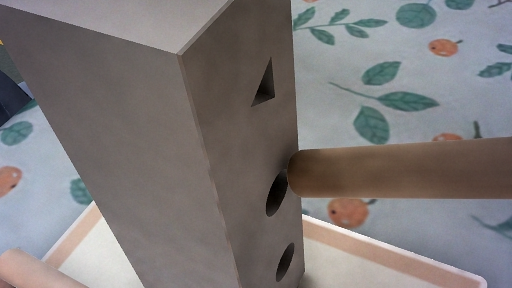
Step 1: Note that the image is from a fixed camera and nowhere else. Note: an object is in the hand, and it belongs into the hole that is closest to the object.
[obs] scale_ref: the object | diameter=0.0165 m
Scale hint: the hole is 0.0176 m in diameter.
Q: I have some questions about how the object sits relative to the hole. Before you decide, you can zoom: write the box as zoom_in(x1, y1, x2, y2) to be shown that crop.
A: zoom_in(250, 28, 510, 288)
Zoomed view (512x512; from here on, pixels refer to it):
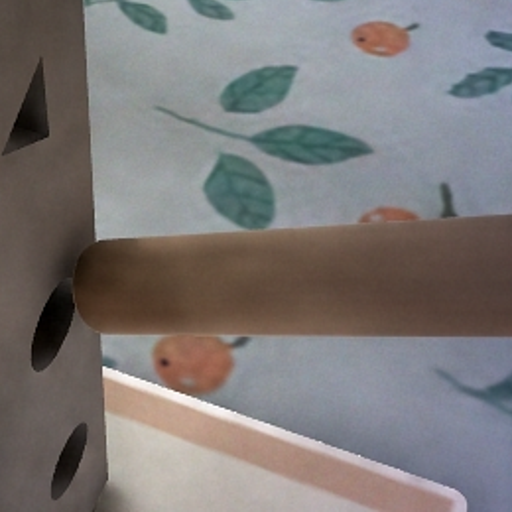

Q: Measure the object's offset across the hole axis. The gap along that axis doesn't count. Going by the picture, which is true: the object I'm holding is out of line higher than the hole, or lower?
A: higher

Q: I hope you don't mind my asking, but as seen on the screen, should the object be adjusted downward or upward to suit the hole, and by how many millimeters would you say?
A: Downward, 8.1 mm

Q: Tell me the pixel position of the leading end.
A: [85, 287]

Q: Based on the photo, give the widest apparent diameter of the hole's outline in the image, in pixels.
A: 100

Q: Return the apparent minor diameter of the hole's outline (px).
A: 32

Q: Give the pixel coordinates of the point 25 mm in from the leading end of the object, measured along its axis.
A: [215, 283]

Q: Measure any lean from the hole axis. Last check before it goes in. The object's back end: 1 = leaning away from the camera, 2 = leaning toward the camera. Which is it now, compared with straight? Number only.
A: 2

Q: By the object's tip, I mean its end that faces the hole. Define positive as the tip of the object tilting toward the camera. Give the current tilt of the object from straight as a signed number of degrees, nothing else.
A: -18

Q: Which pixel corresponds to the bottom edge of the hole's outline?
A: [37, 372]

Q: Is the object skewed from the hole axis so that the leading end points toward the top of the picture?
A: No

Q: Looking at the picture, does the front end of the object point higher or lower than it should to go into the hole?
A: lower

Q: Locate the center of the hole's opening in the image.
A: [54, 324]

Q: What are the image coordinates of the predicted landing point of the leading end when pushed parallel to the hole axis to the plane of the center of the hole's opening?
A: [72, 282]

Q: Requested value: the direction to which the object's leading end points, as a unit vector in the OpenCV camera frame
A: [-0.79, 0.06, 0.61]
